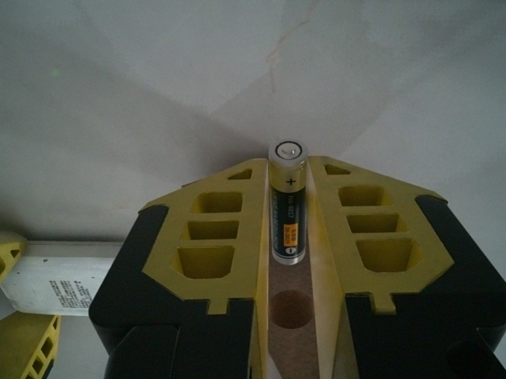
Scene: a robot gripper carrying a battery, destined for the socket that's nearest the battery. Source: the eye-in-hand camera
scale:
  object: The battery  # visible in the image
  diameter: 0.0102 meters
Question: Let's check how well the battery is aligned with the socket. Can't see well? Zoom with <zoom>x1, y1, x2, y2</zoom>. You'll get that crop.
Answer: <zoom>160, 139, 400, 379</zoom>
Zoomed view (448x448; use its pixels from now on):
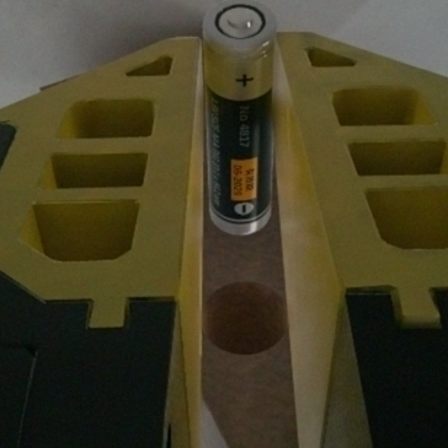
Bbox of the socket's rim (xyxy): [200, 281, 288, 354]

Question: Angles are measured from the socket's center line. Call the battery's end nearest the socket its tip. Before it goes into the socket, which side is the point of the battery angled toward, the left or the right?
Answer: It's angled toward the left.

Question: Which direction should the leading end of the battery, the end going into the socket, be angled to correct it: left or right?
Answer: right
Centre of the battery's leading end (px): (240, 212)
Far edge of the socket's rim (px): (242, 281)

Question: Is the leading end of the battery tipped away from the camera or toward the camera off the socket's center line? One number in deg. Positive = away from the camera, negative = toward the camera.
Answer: 5

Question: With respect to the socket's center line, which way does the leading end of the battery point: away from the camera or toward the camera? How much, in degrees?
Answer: 5 degrees away
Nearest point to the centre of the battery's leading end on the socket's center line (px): (240, 227)
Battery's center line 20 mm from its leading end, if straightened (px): (236, 126)
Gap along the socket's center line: 25 mm
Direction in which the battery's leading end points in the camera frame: [0.05, 0.68, 0.73]

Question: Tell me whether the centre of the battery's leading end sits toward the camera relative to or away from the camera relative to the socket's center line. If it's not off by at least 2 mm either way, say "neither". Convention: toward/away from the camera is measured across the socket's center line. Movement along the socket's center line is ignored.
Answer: Away

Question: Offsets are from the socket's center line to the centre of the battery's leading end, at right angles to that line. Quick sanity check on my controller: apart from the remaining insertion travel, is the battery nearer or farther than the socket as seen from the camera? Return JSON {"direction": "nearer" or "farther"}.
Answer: {"direction": "farther"}
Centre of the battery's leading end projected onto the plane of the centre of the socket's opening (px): (244, 302)
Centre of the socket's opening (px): (244, 317)
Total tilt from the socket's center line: 5 degrees
